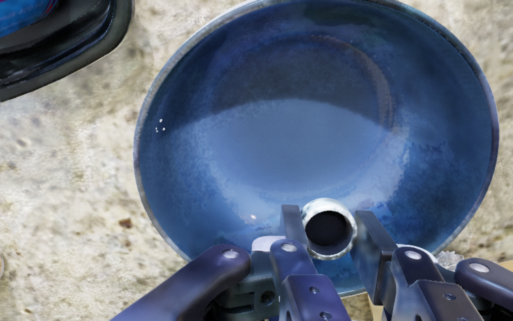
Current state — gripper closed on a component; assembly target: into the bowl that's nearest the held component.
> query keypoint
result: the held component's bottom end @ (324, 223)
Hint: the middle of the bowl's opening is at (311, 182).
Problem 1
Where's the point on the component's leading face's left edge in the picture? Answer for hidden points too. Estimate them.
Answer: (296, 229)
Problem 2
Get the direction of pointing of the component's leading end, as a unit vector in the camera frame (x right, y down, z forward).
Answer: [0.01, -0.20, 0.98]
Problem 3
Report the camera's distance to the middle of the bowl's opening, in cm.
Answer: 19.8 cm
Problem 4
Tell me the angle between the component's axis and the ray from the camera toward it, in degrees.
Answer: 23
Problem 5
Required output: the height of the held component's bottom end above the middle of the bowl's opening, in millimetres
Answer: 30.5
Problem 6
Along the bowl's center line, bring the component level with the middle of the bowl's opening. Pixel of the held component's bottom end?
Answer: (316, 183)
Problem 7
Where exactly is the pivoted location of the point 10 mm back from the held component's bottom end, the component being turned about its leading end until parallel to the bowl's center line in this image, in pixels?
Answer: (327, 239)
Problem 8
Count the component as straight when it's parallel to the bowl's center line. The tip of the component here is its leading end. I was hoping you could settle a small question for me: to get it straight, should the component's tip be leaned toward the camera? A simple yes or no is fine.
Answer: Yes
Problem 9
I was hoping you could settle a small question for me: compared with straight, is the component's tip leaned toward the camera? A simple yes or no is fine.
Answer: No
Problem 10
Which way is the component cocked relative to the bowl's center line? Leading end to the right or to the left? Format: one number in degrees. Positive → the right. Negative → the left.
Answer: -5
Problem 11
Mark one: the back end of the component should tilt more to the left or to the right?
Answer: left
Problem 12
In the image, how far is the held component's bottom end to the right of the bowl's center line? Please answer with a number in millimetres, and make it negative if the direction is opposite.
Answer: 2.0
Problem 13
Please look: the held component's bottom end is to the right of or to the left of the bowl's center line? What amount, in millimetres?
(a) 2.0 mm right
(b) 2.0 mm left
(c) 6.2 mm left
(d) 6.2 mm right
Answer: a
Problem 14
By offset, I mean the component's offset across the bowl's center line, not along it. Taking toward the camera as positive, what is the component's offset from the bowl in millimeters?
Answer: -1.3 mm
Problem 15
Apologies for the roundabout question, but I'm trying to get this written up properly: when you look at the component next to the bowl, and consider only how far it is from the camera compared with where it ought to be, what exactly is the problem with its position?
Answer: It's too far from the camera
